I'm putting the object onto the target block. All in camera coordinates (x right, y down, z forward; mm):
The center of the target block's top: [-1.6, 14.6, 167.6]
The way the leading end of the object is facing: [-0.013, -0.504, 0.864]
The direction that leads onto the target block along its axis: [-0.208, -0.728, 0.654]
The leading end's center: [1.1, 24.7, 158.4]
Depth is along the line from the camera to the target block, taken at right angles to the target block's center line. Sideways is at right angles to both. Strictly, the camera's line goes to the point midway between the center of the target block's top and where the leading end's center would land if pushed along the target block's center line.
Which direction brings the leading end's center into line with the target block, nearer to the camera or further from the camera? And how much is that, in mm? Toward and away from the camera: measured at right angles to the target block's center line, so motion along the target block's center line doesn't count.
further, 0.1 mm
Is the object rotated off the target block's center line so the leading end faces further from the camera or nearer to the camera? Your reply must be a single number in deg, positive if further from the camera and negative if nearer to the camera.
19
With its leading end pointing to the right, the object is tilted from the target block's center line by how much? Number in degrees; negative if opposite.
8
